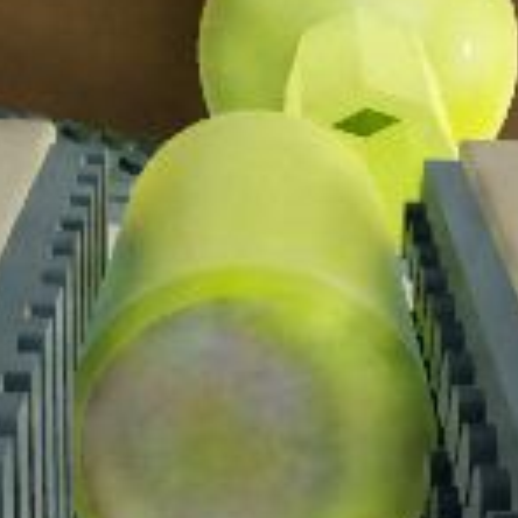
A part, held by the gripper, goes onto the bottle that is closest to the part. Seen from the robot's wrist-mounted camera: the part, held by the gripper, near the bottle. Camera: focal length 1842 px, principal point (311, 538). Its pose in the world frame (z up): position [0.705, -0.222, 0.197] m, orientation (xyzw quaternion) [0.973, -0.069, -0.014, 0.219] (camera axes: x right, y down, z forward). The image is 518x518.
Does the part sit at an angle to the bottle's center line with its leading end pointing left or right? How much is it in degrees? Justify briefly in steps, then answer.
Leading end at (256, 239)
30 mm back along its center line: (250, 406)
If it were straight, that would be at (241, 414)
The difference has a component of 8.7 px right
At about 20.69 px/mm, that's 8.7 / 20.69 = 0.4 mm
Its tail end leans asin(0.4 / 30) = 1° that way, so its leading end points left
=> left, 1 degree
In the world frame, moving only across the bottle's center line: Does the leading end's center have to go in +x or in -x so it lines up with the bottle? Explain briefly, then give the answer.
Move right ≈ 7.8 mm, along [0.99, -0.14, 0.00]
Move down in the image ≈ 0.3 mm, along [-0.14, -0.99, 0.00]
x: 7.8 × 0.99 + 0.3 × -0.14 = 7.7 mm
=> +x
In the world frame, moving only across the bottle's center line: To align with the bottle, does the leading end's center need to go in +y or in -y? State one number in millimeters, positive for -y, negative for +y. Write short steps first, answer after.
Move right ≈ 7.8 mm, along [0.99, -0.14, 0.00]
Move down in the image ≈ 0.3 mm, along [-0.14, -0.99, 0.00]
y: 7.8 × -0.14 + 0.3 × -0.99 = -1.4 mm
=> +1.4
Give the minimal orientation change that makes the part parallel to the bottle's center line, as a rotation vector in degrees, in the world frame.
[1, -1, 0]
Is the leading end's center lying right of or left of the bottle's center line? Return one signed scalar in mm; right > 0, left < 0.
-7.8
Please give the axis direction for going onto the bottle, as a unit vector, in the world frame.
[0.00, 0.00, -1.00]
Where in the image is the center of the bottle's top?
(370, 177)
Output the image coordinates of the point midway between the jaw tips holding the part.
(251, 328)
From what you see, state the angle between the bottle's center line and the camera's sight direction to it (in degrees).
14 degrees
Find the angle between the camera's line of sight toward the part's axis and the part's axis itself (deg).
15 degrees
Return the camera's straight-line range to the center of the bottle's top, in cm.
13.4 cm
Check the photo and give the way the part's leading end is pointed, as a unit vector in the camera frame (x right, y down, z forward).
[-0.02, -0.42, 0.91]
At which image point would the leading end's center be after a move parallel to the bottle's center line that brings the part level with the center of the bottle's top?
(261, 173)
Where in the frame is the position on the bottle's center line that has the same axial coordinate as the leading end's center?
(379, 243)
